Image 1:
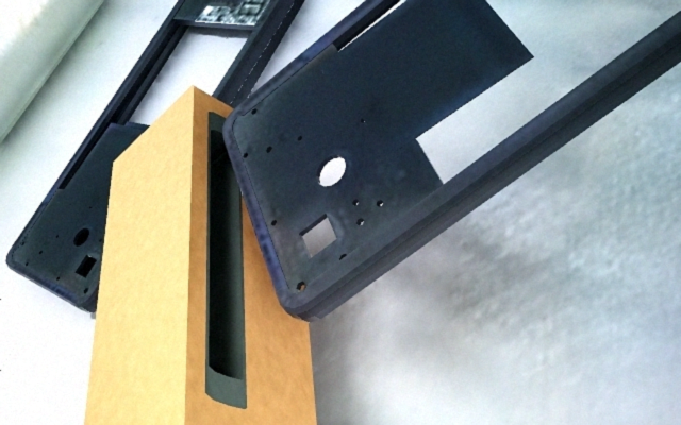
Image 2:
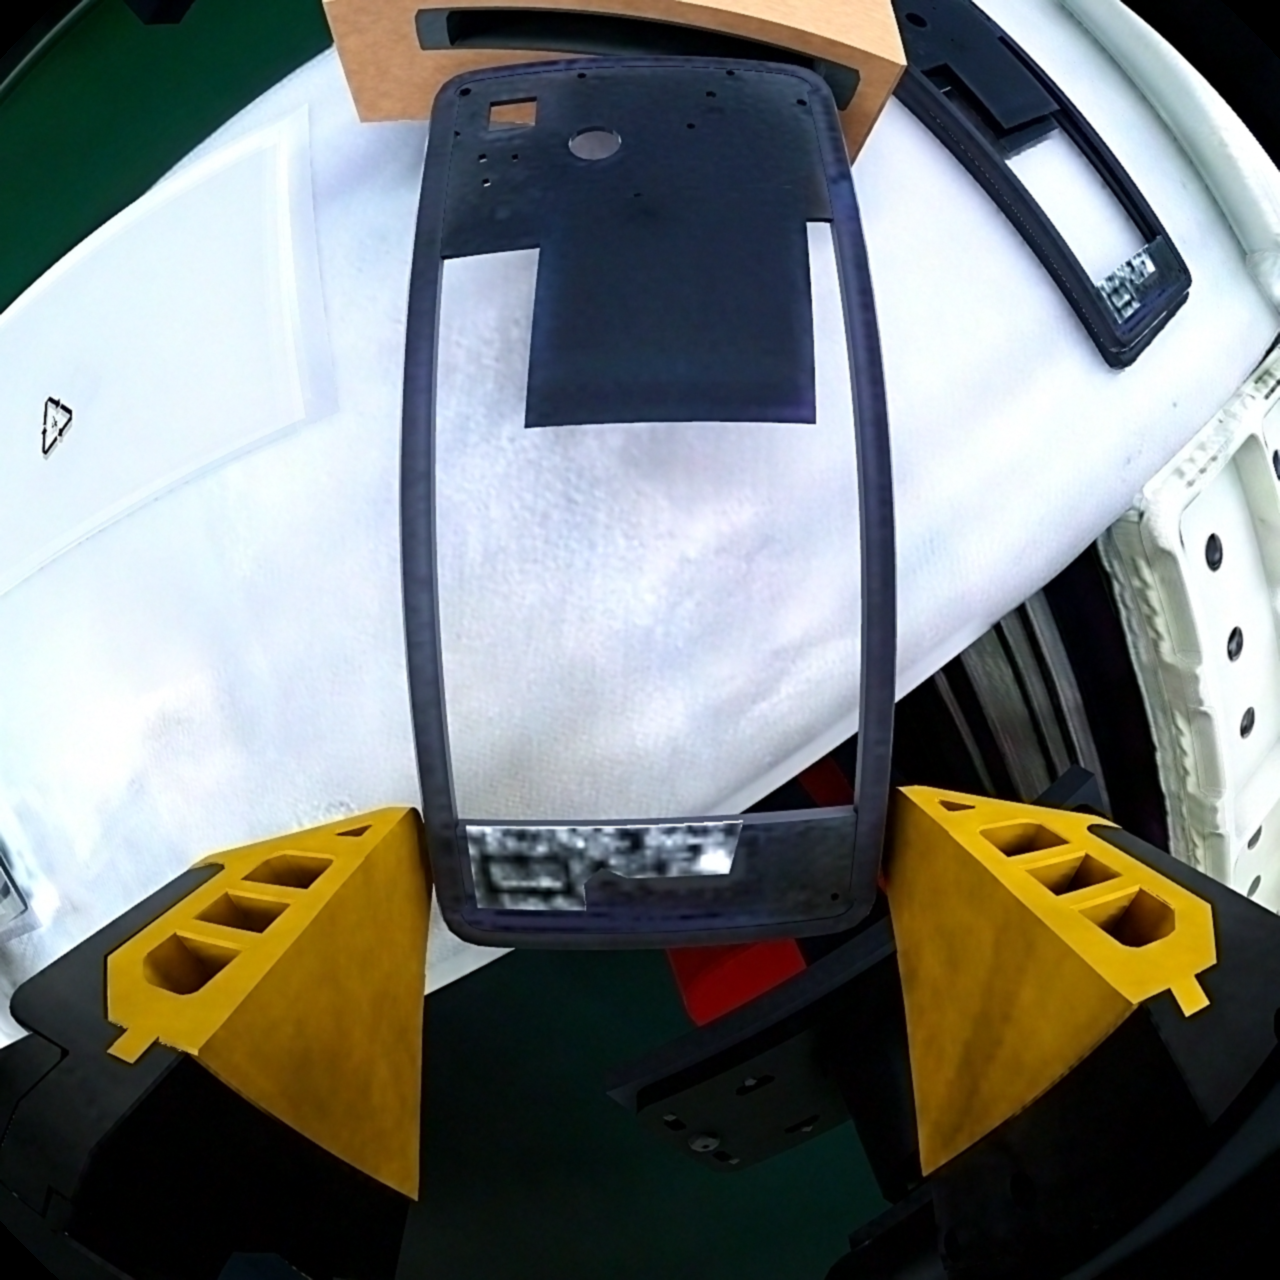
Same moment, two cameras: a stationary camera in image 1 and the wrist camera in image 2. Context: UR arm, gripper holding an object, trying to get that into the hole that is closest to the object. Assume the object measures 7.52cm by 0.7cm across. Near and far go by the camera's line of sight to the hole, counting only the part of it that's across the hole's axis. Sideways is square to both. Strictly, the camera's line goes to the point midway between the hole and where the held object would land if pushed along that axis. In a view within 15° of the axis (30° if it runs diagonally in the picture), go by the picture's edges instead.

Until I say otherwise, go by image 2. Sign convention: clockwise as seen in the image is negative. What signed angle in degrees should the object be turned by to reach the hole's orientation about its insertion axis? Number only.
-4
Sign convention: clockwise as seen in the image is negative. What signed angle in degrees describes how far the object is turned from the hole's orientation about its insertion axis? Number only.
4
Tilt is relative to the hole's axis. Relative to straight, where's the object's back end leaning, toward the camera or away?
It's leaning away from the camera.
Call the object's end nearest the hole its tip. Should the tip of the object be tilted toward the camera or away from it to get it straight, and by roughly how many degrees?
Away from the camera, 7°
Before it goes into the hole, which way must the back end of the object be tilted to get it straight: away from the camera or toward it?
The back end must be tilted 7° toward the camera.
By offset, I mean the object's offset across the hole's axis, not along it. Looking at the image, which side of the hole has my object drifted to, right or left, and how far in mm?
Right, 3 mm
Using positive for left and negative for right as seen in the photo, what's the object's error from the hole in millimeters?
-3 mm
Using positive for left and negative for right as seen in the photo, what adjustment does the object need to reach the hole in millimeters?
+3 mm
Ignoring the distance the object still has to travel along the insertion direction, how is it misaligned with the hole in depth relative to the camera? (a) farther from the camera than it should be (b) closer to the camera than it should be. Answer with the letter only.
a
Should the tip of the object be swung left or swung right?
It should be swung right.
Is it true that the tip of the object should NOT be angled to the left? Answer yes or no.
yes
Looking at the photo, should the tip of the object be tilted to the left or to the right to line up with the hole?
To the right.
